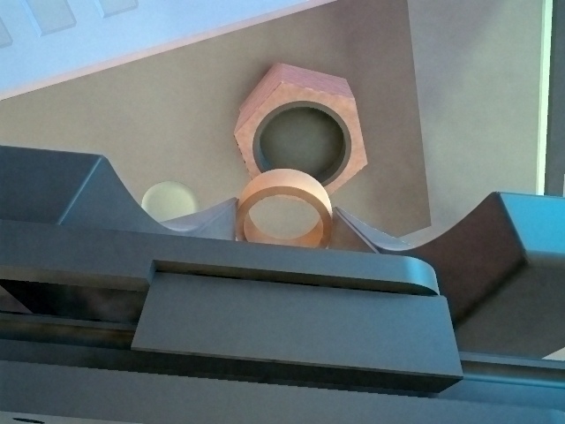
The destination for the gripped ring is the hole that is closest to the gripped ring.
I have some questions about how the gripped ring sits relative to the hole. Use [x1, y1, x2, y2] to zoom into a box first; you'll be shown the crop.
[180, 50, 380, 250]
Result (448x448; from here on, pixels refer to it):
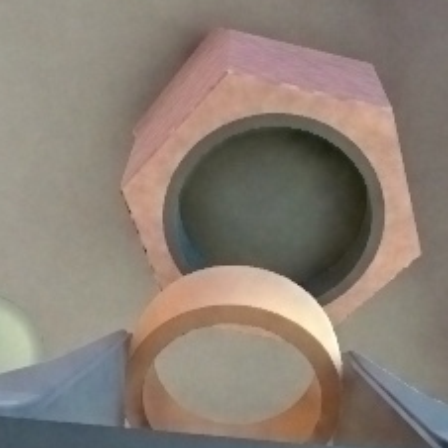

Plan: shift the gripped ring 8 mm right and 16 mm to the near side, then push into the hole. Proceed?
No. Swing the gripped ring's rear end 2° to the far side, pivoting on its leading end. Then make that move, and guide it straight in.

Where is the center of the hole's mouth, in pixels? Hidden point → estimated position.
(273, 223)

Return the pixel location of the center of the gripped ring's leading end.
(235, 357)

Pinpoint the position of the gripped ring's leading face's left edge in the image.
(133, 357)

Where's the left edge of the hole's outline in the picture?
(175, 224)

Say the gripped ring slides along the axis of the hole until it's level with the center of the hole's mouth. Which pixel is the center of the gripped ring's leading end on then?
(236, 290)
